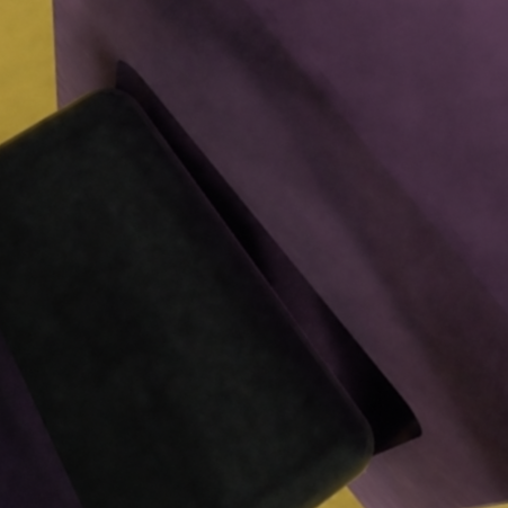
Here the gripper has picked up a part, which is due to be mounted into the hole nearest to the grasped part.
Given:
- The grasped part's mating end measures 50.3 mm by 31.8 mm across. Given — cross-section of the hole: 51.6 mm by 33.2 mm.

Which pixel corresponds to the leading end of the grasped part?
(242, 282)
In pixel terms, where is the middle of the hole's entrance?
(251, 270)
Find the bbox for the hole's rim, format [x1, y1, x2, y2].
[110, 48, 431, 459]
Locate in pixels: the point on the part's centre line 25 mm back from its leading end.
(55, 408)
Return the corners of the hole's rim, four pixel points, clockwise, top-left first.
(118, 48), (431, 432), (364, 459), (110, 144)
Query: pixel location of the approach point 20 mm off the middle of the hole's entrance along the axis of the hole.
(112, 379)
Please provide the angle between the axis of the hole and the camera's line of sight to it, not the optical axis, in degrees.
77°
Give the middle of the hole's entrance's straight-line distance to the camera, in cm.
15.4 cm
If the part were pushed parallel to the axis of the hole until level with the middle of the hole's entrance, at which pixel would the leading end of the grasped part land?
(253, 273)
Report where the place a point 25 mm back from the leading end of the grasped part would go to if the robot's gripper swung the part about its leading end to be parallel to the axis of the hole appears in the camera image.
(65, 420)
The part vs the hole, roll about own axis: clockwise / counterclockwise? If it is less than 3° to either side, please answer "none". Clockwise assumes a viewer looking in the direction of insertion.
none
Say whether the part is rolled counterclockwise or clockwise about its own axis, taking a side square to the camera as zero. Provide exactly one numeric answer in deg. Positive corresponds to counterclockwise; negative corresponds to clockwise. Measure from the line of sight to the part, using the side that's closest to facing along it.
7
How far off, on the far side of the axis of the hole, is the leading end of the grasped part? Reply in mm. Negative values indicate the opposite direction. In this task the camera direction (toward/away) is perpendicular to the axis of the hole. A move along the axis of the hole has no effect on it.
0
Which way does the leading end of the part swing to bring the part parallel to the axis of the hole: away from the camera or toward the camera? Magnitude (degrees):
Away, 1°
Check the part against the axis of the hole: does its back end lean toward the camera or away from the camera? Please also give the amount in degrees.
Away, 1°
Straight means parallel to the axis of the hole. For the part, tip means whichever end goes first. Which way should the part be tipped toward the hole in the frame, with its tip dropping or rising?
rising
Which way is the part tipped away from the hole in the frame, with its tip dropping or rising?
dropping
